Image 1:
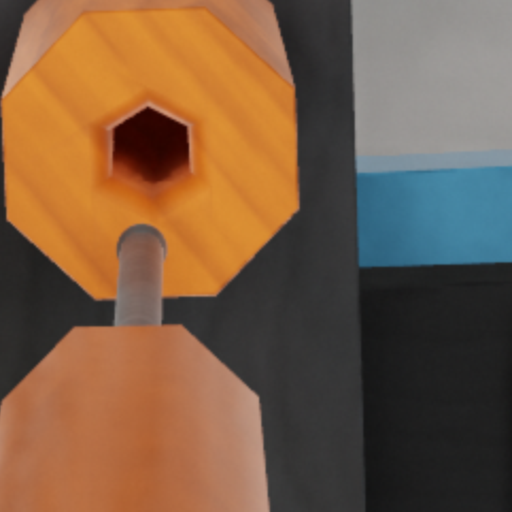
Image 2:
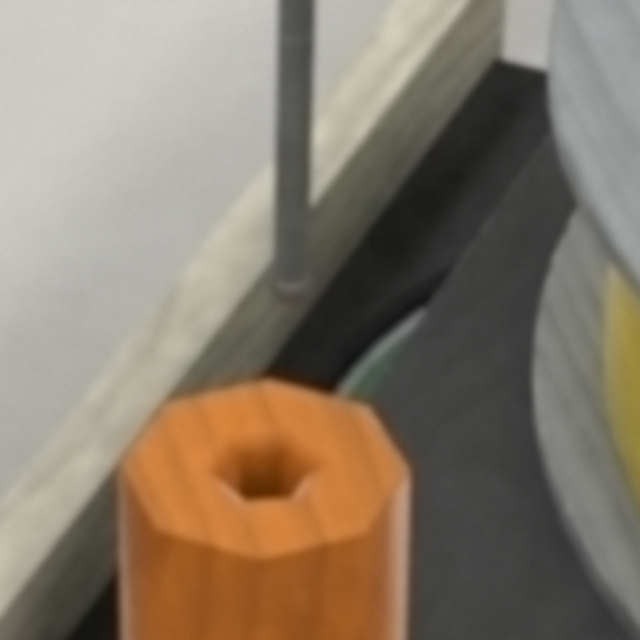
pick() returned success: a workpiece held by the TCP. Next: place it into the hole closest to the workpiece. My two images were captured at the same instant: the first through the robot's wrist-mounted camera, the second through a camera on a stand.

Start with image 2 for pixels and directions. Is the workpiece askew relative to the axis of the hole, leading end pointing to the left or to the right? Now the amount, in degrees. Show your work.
Leading end at [289, 301]
20 mm back along its center line: [294, 94]
If it were straight, that would be at [291, 95]
The difference has a component of 3.3 px to the right
At about 12.84 px/mm, that's 3.3 / 12.84 = 0.3 mm
Its rear end leans asin(0.3 / 20) = 1° that way, so its leading end points to the left
So: 1 deg left
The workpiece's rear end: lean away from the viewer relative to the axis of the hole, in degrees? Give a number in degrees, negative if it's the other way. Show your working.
Leading end at [289, 301]
20 mm back along its center line: [294, 94]
If it were straight, that would be at [291, 95]
The difference has a component of 0.8 px away from the viewer
At about 7.15 px/mm, that's 0.8 / 7.15 = 0.1 mm
Its rear end leans asin(0.1 / 20) = 0° that way
So: 0
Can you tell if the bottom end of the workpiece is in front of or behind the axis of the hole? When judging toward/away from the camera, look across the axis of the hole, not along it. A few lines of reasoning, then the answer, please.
Leading end at [289, 301], hole at [264, 465]
Gap along the axis ≈ 14.6 mm
Pushed straight in, it lands at [288, 444]
Its miss has a component of 22.0 px away from the viewer
Scale that way ≈ 7.54 px/mm
Offset = 22.0 / 7.54 = 2.9 mm
So: Behind
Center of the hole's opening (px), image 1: [149, 154]
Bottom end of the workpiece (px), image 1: [142, 243]
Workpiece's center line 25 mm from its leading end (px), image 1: [137, 336]
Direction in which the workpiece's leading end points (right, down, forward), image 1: [0.06, -0.19, 0.98]
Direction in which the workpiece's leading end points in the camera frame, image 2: [-0.05, 0.81, 0.59]
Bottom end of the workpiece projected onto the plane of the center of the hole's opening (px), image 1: [142, 200]
